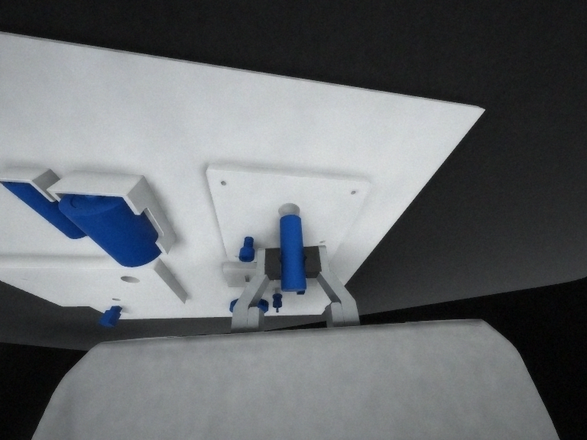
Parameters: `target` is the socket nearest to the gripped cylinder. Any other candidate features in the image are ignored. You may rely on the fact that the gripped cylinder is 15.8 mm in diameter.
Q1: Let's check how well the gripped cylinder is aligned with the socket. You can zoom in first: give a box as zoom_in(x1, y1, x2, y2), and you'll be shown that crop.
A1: zoom_in(200, 190, 350, 340)
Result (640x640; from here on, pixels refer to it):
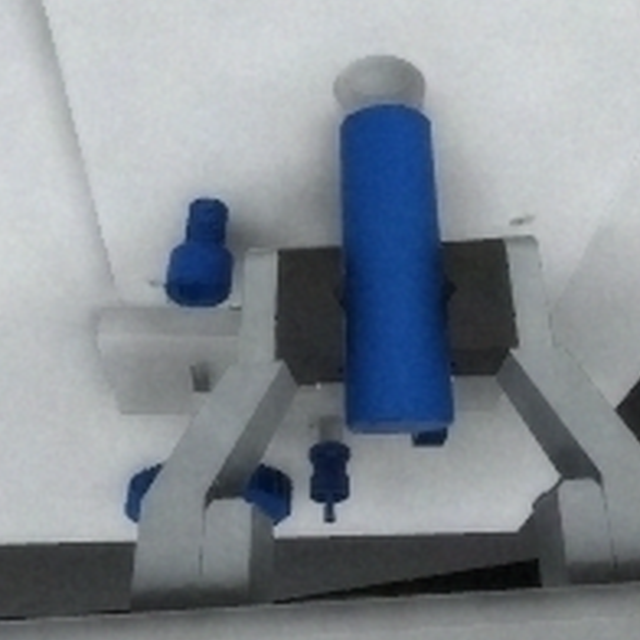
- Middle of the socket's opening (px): (379, 90)
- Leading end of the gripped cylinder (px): (385, 125)
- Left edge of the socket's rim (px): (333, 93)
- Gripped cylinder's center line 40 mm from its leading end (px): (397, 363)
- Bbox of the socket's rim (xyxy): [334, 56, 425, 122]
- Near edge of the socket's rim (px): (377, 56)
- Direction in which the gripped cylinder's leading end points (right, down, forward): [-0.05, -0.88, 0.47]
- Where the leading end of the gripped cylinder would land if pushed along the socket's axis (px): (382, 87)

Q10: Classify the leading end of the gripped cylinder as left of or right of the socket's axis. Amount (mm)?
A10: Right, 1 mm

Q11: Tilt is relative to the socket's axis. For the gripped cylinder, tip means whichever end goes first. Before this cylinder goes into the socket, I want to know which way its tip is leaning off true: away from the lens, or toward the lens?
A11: Toward the lens

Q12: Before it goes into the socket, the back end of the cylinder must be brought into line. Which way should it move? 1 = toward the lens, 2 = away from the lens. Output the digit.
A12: 1
